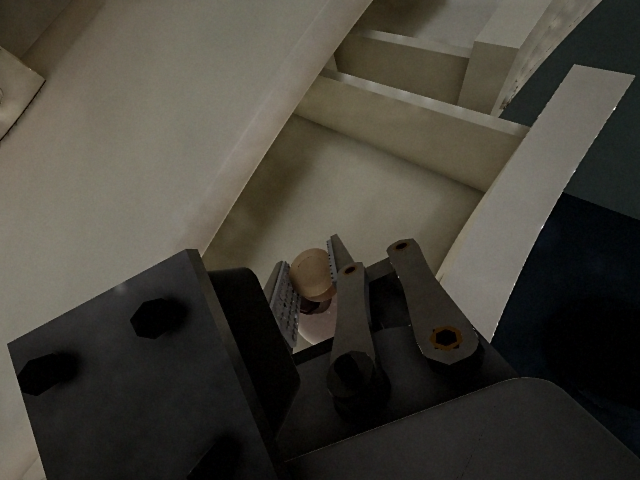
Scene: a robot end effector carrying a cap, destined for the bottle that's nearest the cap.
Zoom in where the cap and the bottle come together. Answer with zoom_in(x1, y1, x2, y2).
zoom_in(270, 240, 390, 360)
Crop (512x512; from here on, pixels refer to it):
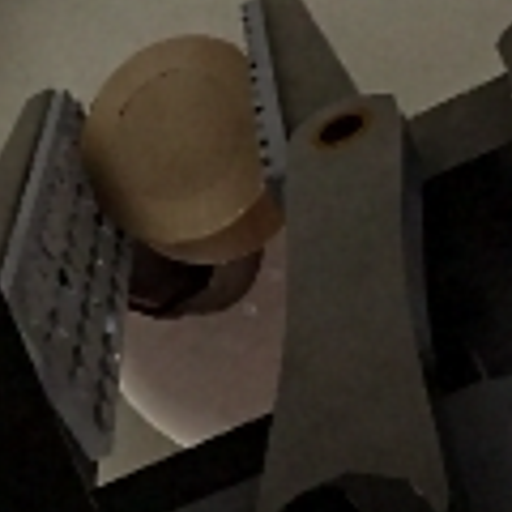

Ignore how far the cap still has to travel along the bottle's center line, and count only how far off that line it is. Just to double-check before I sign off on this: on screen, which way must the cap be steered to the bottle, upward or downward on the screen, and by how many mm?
Downward, 13.2 mm

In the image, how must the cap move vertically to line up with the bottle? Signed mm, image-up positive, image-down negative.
-13.2 mm

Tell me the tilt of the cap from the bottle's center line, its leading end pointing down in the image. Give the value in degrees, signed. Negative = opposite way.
6.5

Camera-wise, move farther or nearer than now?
Farther

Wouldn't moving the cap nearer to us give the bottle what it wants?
No

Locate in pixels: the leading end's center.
[213, 163]

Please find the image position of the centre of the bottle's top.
[149, 236]

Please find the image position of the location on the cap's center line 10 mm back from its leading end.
[189, 143]

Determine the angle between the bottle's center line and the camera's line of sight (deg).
21.0°

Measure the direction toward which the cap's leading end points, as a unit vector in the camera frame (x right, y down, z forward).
[0.33, 0.41, 0.85]

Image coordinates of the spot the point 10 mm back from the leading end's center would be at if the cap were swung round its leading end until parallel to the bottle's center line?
[192, 153]

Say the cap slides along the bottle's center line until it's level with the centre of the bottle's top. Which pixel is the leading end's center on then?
[228, 171]
